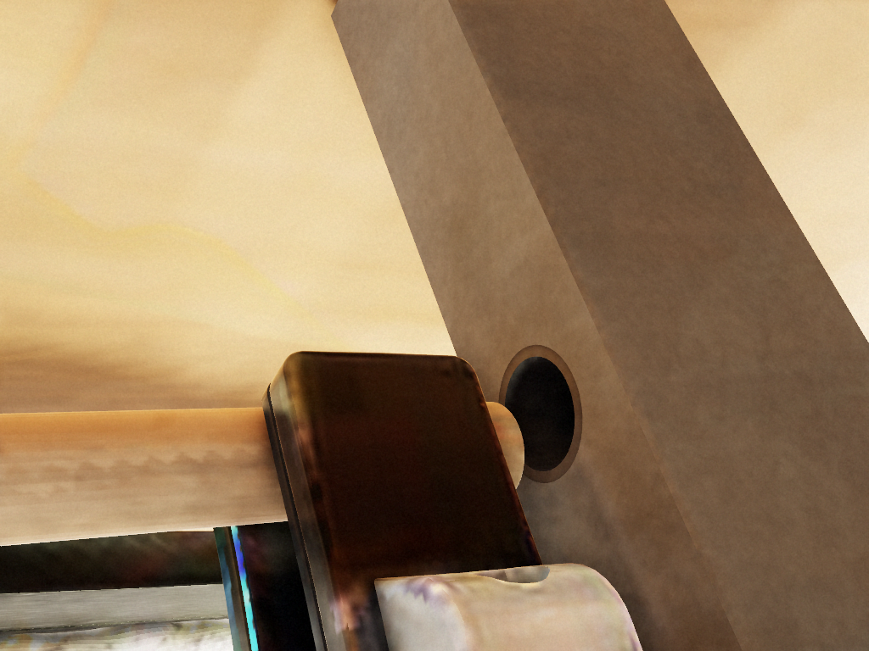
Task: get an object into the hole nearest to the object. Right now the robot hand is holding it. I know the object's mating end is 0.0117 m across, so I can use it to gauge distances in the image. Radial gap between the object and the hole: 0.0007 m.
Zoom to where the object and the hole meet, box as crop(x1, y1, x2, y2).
crop(140, 151, 640, 651)
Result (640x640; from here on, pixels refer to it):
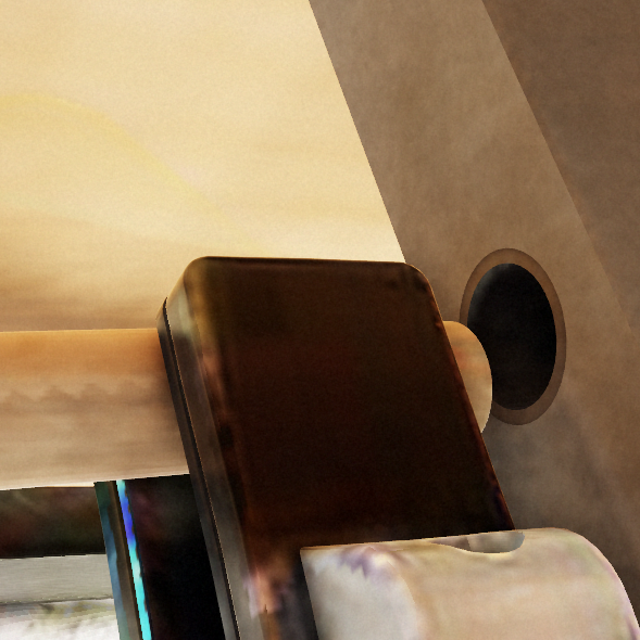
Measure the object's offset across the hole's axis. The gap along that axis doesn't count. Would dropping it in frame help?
No
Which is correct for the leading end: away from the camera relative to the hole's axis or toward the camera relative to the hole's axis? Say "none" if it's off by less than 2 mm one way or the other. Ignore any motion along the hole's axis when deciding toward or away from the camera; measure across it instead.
away
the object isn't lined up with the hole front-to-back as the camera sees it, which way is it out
back, away from the camera
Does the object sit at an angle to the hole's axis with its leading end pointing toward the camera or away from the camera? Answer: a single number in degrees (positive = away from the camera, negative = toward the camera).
0
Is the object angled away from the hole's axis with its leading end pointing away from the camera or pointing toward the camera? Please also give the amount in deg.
0 deg
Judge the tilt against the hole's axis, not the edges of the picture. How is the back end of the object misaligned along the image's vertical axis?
Tilted up
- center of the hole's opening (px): (509, 336)
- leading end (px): (457, 385)
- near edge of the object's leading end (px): (496, 382)
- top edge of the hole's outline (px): (502, 263)
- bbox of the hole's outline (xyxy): [467, 263, 556, 409]
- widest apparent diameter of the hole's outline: 147 px
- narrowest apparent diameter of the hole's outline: 88 px
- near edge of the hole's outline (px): (556, 331)
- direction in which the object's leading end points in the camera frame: [0.85, 0.02, 0.53]
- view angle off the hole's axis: 53 deg
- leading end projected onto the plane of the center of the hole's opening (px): (481, 382)
